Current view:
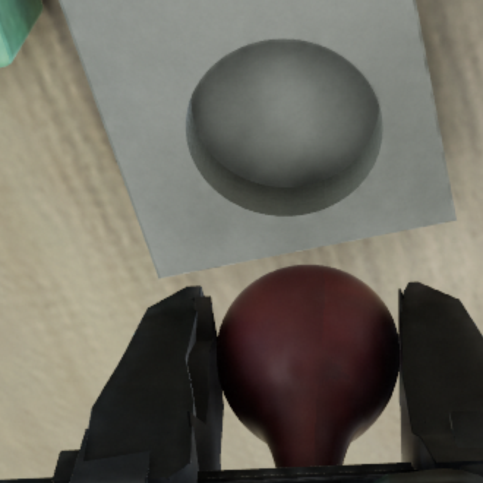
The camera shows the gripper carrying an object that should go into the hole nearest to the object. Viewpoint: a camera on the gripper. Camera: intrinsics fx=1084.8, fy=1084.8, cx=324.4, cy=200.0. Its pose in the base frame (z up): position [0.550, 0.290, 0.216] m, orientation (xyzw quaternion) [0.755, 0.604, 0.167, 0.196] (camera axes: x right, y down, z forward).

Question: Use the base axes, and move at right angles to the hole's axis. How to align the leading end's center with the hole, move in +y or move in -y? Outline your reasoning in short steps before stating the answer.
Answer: Move right ≈ -5.0 mm, along [0.24, 0.97, 0.00]
Move away from the camera ≈ -25.6 mm, along [0.97, -0.24, 0.00]
y: -5.0 × 0.97 + -25.6 × -0.24 = 1.3 mm
Answer: +y
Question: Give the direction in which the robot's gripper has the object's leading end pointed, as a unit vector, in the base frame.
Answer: [-0.11, 0.02, -0.99]
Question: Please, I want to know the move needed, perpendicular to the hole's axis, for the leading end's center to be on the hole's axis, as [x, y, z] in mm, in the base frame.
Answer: [-26.0, 1.3, 0.0]
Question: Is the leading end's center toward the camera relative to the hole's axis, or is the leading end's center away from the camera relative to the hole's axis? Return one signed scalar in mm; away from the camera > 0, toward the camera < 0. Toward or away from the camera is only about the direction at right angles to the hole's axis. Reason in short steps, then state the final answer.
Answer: Leading end at x=308, y=321, hole at x=284, y=131
Gap along the axis ≈ 27.6 mm
Pushed straight in, it lands at x=307, y=242
Its miss has a component of 110.4 px away from the camera
Scale that way ≈ 4.32 px/mm
Offset = 110.4 / 4.32 = 25.6 mm
Answer: 25.6
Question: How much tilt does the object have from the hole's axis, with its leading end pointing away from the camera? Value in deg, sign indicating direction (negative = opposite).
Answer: -7
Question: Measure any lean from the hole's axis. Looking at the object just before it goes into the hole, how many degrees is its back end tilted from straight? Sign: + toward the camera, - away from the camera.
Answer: -7°
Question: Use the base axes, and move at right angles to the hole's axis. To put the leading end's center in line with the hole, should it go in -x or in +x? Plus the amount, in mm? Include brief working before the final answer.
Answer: Move right ≈ -5.0 mm, along [0.24, 0.97, 0.00]
Move away from the camera ≈ -25.6 mm, along [0.97, -0.24, 0.00]
x: -5.0 × 0.24 + -25.6 × 0.97 = -26.0 mm
Answer: 26.0 mm -x
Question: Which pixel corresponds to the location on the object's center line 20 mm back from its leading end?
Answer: x=308, y=401
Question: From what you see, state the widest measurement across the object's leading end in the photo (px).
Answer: 158
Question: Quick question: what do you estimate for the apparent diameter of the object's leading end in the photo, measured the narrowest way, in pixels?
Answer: 117
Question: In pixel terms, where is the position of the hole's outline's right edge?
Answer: x=382, y=133
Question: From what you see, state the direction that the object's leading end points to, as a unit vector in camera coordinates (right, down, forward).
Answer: [-0.02, -0.59, 0.81]
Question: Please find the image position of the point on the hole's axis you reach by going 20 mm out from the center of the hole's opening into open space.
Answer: x=282, y=180
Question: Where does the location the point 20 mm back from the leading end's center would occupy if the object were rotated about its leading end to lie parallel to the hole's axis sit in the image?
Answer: x=308, y=391
